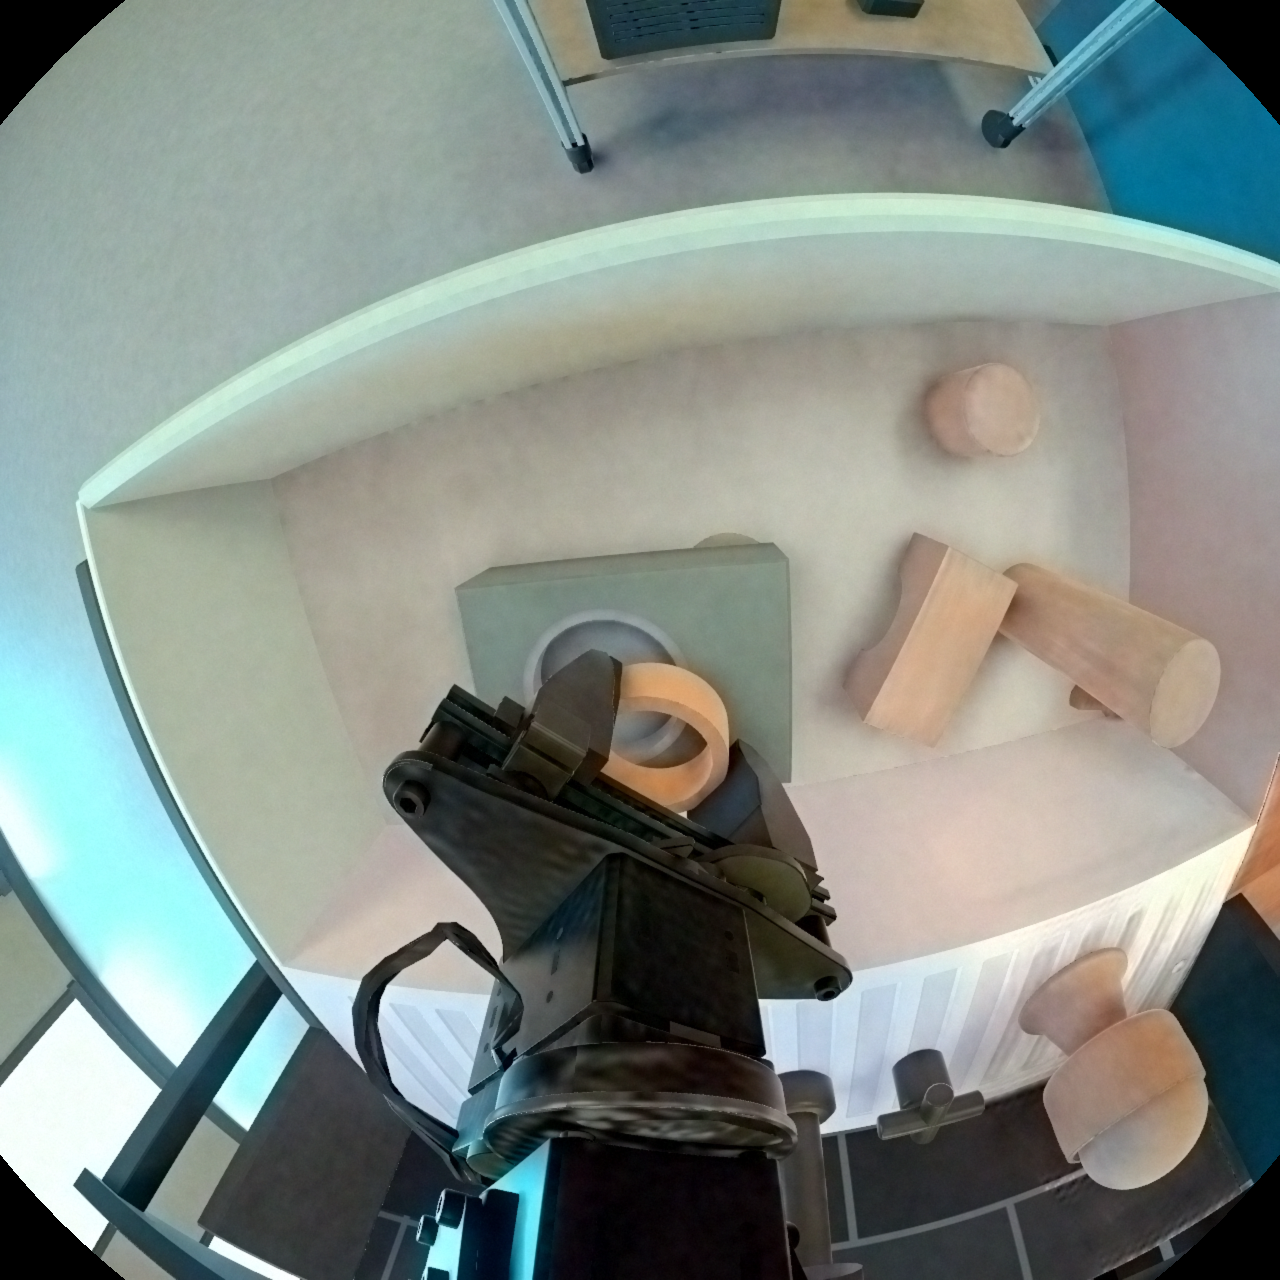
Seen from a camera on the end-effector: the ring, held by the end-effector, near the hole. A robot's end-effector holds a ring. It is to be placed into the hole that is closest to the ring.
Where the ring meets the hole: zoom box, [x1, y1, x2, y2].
[460, 540, 880, 960]
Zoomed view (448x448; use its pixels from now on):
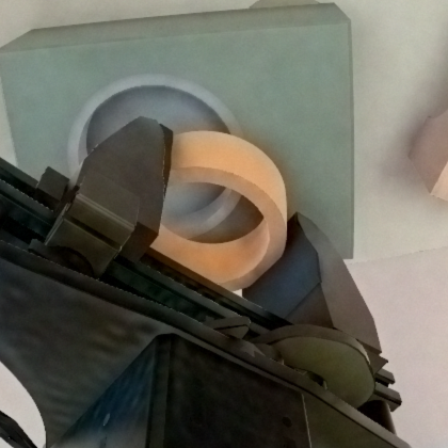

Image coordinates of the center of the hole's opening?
[156, 162]

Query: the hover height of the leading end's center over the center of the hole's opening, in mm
11.6

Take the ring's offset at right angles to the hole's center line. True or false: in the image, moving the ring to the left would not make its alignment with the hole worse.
True

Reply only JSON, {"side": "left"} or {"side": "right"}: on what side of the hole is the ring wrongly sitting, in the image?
{"side": "right"}

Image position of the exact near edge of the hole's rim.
[173, 87]

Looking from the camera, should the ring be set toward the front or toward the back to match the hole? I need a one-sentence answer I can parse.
It should be set toward the front.

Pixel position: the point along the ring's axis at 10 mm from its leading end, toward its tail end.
[203, 221]

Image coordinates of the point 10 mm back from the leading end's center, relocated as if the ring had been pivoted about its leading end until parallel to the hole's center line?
[204, 215]

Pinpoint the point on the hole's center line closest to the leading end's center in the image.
[149, 180]

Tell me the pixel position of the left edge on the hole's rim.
[79, 142]

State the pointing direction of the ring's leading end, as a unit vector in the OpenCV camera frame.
[0.11, -0.48, 0.87]

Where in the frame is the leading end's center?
[207, 197]

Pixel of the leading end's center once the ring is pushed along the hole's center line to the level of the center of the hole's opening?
[210, 178]

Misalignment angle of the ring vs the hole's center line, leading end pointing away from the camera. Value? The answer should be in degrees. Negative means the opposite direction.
-11

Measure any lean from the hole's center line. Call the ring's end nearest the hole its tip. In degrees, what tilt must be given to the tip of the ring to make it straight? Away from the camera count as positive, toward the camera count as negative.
+11°
